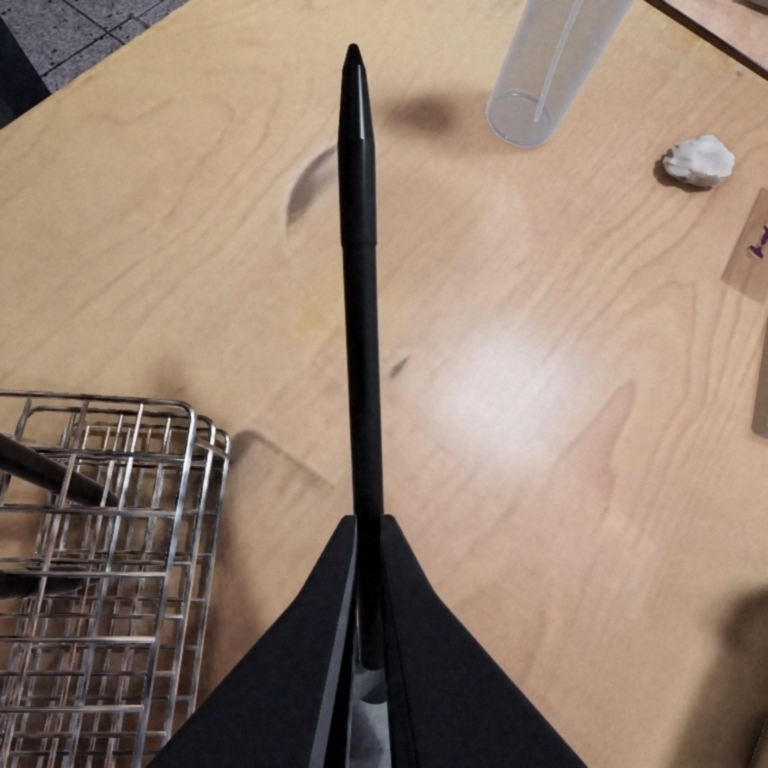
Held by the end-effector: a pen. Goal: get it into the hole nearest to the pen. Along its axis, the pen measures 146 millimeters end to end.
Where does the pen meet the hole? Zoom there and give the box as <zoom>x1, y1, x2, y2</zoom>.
<zoom>310, 520, 540, 750</zoom>
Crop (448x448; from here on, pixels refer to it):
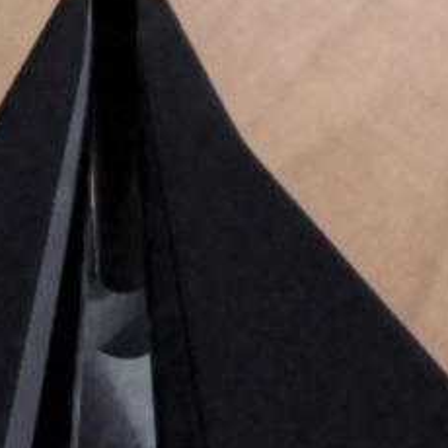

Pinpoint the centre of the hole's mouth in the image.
(120, 315)

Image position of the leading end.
(124, 274)

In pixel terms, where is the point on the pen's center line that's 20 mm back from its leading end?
(120, 139)

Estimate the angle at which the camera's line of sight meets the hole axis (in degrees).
42

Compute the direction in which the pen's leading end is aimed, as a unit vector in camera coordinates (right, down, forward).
[0.02, 0.99, 0.16]

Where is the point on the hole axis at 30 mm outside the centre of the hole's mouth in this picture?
(165, 123)

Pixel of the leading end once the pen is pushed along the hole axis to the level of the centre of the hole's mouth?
(122, 285)

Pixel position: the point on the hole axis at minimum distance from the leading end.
(123, 303)

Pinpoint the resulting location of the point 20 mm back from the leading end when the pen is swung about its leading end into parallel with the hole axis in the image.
(153, 151)

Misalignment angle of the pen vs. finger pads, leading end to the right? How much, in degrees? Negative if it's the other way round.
+1

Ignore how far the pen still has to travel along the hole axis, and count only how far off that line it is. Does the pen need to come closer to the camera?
Yes.

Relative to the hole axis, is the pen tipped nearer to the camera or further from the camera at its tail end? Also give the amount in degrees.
3° further

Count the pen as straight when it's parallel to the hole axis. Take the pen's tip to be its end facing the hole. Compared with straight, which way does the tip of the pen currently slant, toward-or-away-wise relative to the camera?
Toward the camera

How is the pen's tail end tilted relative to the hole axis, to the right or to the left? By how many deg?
13° left
